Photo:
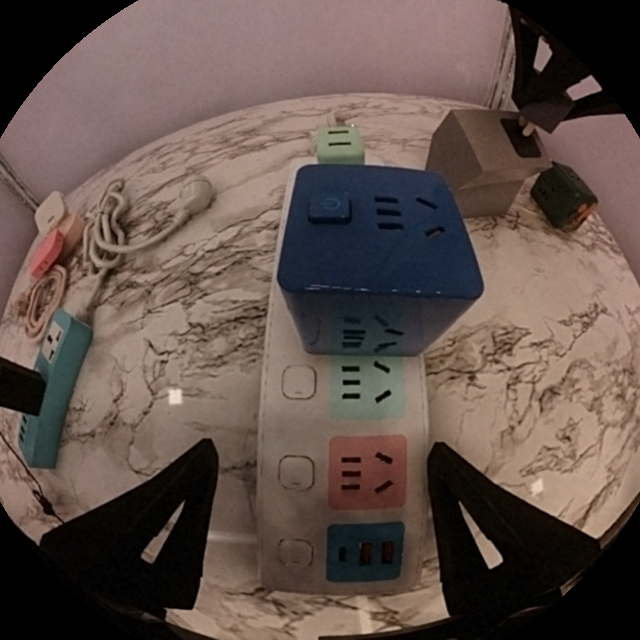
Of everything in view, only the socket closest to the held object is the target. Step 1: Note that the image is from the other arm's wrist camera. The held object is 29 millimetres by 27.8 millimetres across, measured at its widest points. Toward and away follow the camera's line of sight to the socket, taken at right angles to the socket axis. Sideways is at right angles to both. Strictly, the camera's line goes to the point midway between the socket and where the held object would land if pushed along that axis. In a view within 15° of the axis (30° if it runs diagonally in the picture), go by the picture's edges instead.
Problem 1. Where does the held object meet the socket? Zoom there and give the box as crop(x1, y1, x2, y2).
crop(460, 80, 560, 180)
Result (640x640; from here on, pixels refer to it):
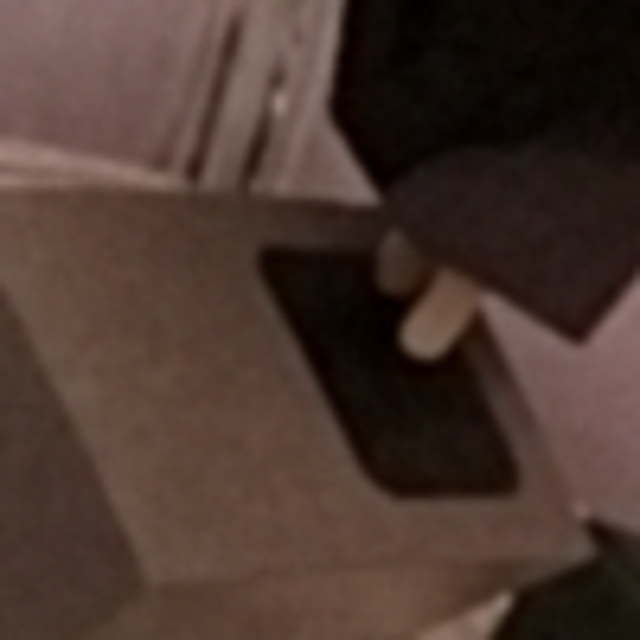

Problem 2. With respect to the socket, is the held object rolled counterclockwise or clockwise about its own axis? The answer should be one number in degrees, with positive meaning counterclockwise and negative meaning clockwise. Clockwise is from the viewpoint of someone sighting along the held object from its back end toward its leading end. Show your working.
Across its leading end, its midline runs from [380, 309] to [416, 329]
Matched to the socket, that would run from [386, 317] to [410, 321]
So it's rolled about 32° clockwise
Answer: -32

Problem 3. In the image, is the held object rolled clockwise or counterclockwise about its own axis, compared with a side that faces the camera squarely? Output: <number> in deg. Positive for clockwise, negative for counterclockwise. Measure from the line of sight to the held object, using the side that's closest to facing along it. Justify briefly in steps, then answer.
Across its leading end, its midline runs from [380, 309] to [416, 329]
Square to the camera, that would run from [380, 304] to [416, 334]
So it's rolled about 30° counterclockwise
Answer: -30

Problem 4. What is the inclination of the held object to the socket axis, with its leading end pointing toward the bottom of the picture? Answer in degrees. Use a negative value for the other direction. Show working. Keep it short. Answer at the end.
Leading end at [398, 319]
10 mm back along its center line: [438, 263]
If it were straight, that would be at [448, 283]
The difference has a component of 22.7 px toward the top of the picture
At about 9.26 px/mm, that's 22.7 / 9.26 = 2.5 mm
Its back end leans asin(2.5 / 10) = 14° that way, so its leading end points toward the bottom of the picture
Answer: 14

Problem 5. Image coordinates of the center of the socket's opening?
[396, 369]

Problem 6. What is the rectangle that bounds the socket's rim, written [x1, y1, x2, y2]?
[242, 244, 532, 500]

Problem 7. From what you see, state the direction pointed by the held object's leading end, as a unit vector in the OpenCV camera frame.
[0.04, 0.16, 0.99]

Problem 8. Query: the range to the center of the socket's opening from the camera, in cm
22.5 cm

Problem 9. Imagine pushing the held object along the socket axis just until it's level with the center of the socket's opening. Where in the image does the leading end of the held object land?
[375, 336]
